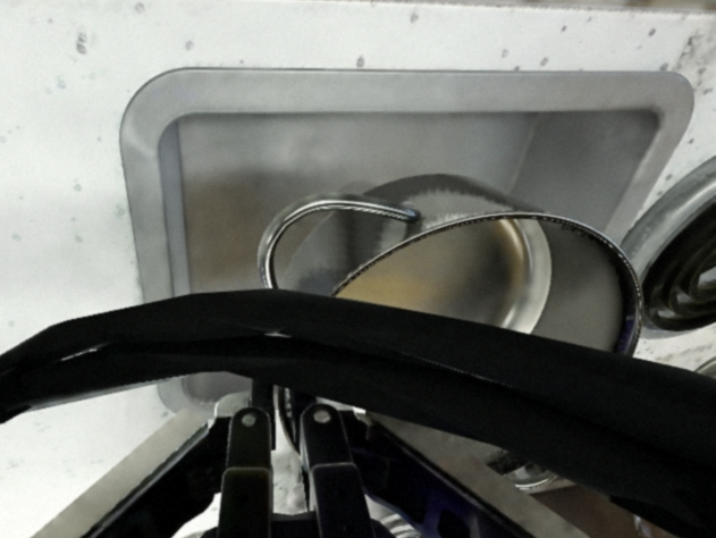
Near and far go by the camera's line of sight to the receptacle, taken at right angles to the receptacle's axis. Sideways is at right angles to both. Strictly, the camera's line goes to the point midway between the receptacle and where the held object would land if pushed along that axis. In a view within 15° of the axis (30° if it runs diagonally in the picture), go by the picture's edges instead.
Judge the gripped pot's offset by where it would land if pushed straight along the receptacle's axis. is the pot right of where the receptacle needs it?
no
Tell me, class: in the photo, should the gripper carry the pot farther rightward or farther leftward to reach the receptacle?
It should carry it farther rightward.
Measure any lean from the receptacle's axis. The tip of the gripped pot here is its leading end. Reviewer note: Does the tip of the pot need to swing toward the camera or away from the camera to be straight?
The tip needs to swing 8° toward the camera.
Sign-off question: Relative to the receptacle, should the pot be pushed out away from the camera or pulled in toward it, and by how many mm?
Out away from the camera, 11.4 mm
